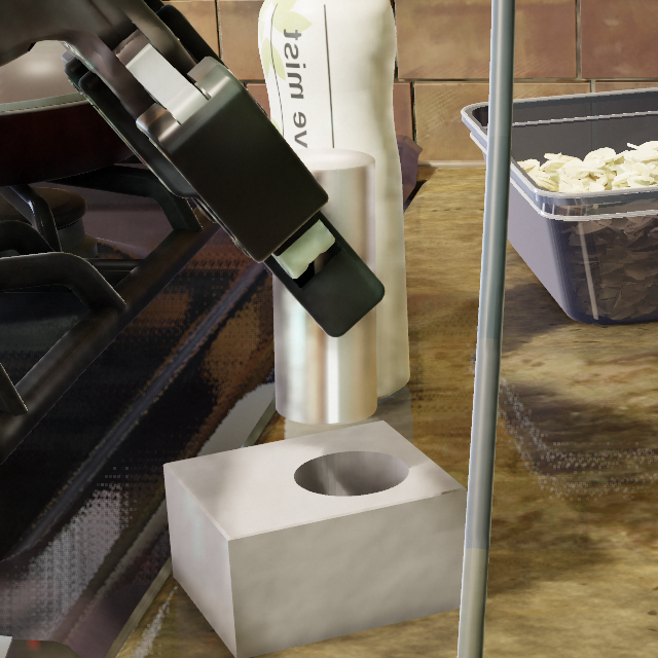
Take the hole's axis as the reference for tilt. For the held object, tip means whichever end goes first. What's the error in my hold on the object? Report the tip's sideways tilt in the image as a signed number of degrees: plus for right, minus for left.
-3.3°
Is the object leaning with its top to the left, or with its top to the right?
Top to the right
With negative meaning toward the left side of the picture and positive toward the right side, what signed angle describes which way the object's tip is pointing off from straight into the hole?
-3.3°
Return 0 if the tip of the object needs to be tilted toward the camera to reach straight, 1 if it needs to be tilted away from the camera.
1
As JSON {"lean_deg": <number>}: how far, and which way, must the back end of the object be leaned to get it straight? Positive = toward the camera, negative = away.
{"lean_deg": 1.7}
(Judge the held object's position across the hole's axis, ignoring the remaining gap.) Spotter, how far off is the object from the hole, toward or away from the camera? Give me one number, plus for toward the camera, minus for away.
-2.1 mm
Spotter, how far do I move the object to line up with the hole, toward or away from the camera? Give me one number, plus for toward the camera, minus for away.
+2.1 mm
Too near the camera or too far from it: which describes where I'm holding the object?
Too far from it.
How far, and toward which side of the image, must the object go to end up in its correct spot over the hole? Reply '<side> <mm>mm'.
right 6.6mm
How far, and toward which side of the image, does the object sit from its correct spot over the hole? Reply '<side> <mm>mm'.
left 6.6mm
